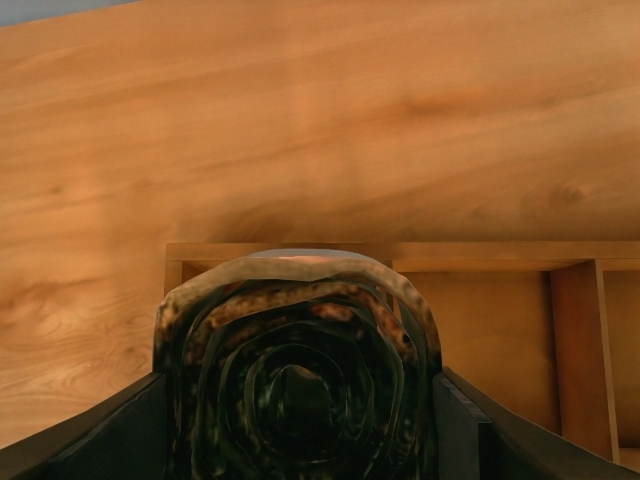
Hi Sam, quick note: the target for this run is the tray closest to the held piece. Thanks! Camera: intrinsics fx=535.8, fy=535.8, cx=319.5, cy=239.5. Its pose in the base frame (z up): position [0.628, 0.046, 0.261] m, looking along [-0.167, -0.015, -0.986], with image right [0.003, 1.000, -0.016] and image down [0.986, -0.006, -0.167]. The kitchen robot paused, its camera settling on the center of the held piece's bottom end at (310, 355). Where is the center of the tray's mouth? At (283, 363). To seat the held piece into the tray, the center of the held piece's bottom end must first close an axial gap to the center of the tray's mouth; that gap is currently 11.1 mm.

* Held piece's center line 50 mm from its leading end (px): (303, 404)
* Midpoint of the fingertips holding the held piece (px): (303, 359)
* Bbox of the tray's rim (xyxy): [173, 259, 391, 474]
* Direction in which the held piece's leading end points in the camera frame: [0.02, -0.05, 1.00]
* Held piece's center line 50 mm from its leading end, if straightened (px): (304, 363)
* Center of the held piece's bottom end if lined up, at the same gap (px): (280, 365)
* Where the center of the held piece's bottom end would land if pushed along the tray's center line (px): (311, 353)
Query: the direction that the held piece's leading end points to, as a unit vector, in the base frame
[-0.22, 0.01, -0.98]
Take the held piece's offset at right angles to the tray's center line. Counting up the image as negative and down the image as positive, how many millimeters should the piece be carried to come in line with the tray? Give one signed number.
+3.6 mm
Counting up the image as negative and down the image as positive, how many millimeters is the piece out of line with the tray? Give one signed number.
-3.6 mm
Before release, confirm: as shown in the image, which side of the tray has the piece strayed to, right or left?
Right
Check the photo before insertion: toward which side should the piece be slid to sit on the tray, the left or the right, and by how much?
The left, 11.0 mm
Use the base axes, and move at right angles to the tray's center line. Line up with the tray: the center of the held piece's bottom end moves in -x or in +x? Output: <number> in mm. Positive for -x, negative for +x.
-3.6
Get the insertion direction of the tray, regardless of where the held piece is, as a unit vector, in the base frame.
[0.00, 0.00, -1.00]
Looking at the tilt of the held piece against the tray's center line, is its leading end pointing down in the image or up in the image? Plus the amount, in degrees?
Up, 13 degrees
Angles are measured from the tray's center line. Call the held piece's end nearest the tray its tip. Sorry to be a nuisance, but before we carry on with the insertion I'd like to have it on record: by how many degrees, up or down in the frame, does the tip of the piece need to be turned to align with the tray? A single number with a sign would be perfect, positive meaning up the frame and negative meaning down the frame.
-13°
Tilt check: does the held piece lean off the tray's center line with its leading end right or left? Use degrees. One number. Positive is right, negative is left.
0
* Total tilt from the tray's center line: 13 degrees
